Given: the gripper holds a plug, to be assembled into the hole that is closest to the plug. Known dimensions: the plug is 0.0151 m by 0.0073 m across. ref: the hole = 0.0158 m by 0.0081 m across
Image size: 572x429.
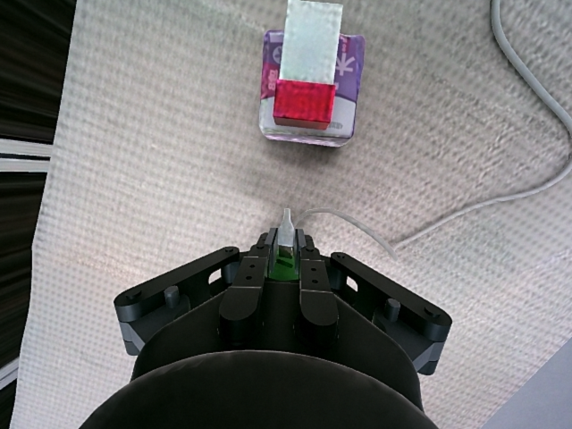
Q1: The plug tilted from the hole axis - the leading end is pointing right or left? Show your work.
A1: Leading end at [285, 257]
30 mm back along its center line: [286, 224]
If it were straight, that would be at [295, 226]
The difference has a component of 8.3 px left
At about 1.16 px/mm, that's 8.3 / 1.16 = 7.2 mm
Its rear end leans asin(7.2 / 30) = 14° that way, so its leading end points right
=> Right
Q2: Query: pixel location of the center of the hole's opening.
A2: [284, 263]
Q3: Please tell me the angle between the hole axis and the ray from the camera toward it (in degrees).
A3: 63
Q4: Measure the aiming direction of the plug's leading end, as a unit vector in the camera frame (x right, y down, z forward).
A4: [-0.03, 0.98, 0.20]
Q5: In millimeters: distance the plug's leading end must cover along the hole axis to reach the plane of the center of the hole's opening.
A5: 5.0 mm
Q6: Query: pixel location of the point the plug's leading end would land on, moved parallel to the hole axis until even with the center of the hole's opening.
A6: [284, 262]
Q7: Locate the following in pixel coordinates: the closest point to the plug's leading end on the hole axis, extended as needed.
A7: [285, 258]
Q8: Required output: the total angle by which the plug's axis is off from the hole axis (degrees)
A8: 14
